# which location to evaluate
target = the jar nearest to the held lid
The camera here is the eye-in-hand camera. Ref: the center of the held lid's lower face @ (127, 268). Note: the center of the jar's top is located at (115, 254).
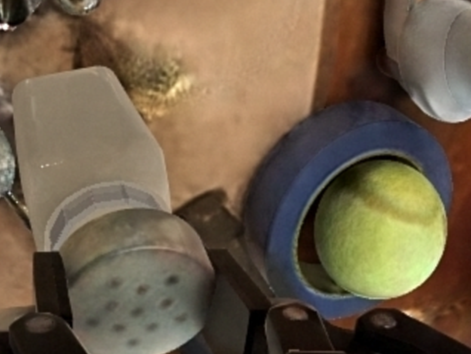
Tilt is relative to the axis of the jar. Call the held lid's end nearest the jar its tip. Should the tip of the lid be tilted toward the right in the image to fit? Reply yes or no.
no
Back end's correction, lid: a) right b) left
a
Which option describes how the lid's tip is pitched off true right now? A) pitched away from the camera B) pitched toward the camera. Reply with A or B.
B
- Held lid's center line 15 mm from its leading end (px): (137, 307)
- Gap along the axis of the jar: 1.03 cm
